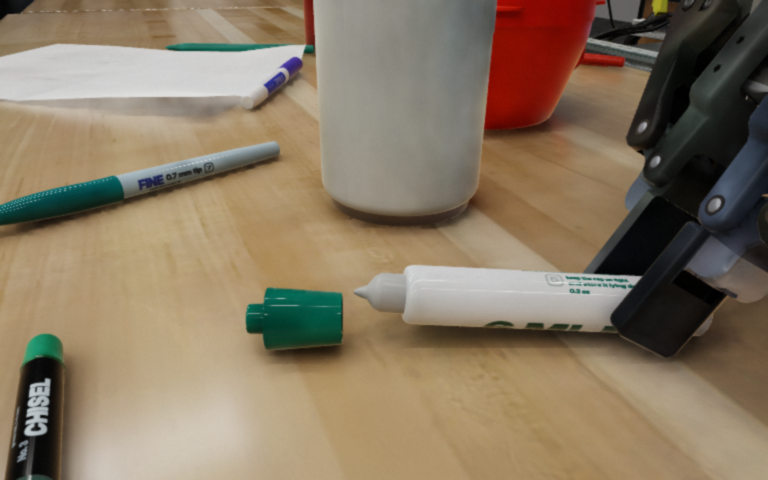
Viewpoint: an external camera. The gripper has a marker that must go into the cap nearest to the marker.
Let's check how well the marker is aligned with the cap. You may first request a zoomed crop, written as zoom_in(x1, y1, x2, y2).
zoom_in(290, 200, 510, 420)
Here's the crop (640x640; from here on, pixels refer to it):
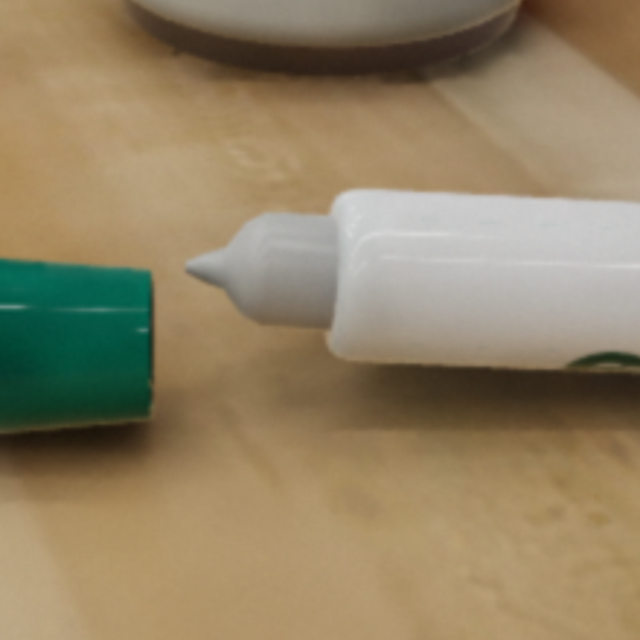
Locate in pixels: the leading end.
(185, 266)
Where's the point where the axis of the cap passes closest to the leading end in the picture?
(185, 344)
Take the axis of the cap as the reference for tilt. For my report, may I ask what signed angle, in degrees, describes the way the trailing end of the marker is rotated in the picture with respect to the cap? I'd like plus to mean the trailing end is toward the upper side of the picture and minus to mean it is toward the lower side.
-3°
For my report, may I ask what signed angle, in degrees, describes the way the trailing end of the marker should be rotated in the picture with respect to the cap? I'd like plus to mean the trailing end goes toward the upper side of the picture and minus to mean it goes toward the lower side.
+3°
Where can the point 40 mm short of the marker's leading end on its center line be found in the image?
(570, 284)
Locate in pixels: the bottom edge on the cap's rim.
(151, 413)
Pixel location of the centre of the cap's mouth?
(151, 344)
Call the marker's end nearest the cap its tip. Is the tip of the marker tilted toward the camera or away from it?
toward
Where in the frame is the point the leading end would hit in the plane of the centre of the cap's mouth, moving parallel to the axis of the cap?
(152, 267)
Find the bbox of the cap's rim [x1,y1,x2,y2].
[150, 275, 153, 412]
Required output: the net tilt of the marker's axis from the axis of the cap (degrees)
4°
